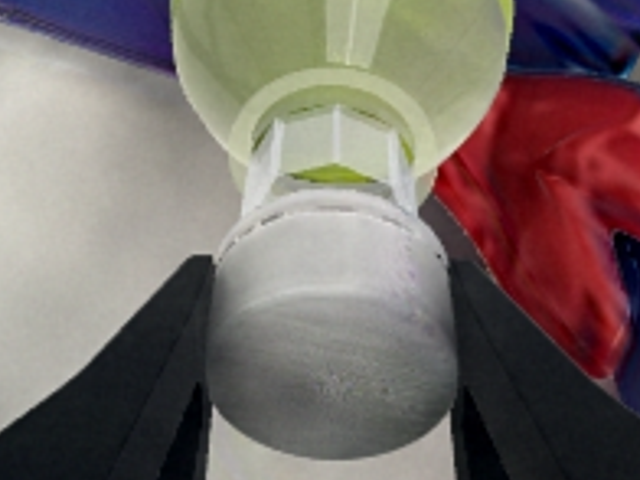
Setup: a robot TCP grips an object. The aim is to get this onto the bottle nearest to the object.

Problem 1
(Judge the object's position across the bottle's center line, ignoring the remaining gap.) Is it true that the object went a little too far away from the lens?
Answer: Yes
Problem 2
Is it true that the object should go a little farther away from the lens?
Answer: No
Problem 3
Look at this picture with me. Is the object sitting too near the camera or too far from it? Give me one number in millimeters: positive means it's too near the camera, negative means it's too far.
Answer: -2 mm
